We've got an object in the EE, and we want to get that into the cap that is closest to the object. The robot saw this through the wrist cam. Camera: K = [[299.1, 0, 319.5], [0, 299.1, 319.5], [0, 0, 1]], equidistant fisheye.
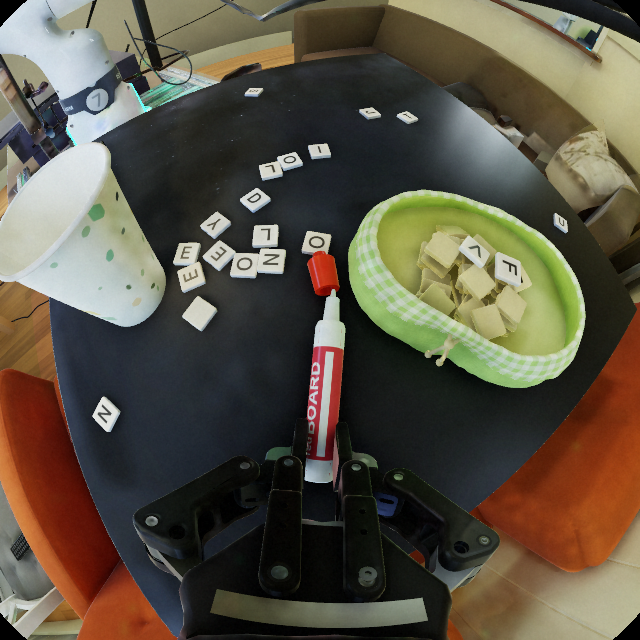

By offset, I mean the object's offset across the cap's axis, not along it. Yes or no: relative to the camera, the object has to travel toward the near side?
No
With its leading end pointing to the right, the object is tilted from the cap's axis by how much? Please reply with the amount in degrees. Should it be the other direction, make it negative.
16
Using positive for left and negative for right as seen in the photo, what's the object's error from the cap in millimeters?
-4.0 mm
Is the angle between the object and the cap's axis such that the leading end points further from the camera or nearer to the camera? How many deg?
1° nearer
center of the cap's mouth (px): x=327, y=290
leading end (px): x=333, y=289
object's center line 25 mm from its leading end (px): x=330, y=327
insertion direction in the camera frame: [-0.19, -0.93, 0.33]
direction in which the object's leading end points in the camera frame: [0.09, -0.95, 0.29]
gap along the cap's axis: 3.0 mm
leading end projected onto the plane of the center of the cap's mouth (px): x=332, y=285
